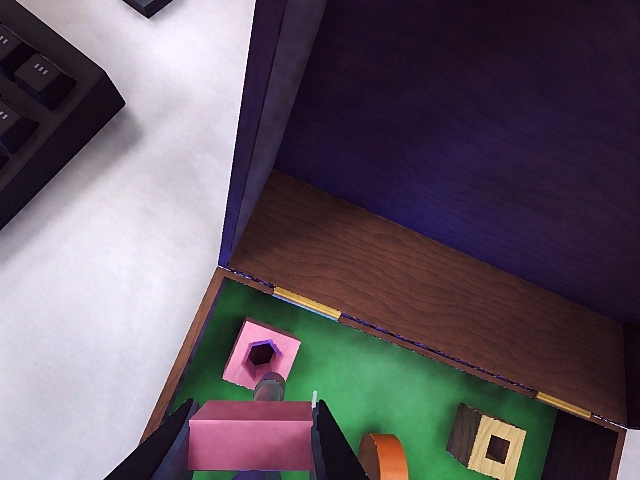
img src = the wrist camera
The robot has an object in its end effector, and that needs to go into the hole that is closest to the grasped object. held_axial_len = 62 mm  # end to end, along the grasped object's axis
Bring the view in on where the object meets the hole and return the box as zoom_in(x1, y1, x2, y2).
zoom_in(220, 320, 350, 450)
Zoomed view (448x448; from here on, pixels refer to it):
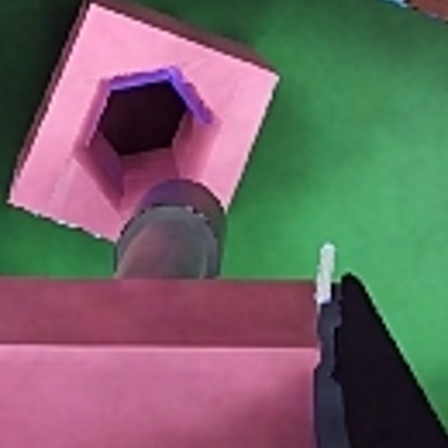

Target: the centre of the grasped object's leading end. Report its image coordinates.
[178, 229]

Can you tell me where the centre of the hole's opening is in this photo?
[147, 138]

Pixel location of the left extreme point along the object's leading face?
[129, 229]

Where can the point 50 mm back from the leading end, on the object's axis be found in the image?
[125, 374]

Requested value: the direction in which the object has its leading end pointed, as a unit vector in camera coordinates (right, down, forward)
[-0.04, 0.16, 0.99]

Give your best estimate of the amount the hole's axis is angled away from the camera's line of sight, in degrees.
11 degrees

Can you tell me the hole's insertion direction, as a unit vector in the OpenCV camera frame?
[-0.20, 0.11, 0.97]

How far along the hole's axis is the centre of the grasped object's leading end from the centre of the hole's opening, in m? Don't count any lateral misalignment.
Can't tell exactly from nearly end-on: roughly 0.0040 to 0.0220 m. A look from the side would settle it.

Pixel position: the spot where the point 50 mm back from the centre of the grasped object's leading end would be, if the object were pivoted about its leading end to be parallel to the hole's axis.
[224, 396]

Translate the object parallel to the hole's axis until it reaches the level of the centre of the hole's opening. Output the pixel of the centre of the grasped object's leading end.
[171, 203]

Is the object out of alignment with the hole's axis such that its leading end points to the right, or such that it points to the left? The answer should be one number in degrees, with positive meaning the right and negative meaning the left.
9

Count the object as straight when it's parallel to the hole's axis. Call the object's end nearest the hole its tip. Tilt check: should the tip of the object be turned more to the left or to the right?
left

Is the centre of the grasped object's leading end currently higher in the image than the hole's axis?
no

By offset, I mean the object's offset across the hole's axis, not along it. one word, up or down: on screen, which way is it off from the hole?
down

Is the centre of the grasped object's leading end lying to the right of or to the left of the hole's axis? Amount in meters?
right, 0.0032 m

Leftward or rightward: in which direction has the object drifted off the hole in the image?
Rightward

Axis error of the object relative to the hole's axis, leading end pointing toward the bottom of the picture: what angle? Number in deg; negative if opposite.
2

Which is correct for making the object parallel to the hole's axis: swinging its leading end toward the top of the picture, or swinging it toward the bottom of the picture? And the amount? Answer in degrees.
up, 2 degrees
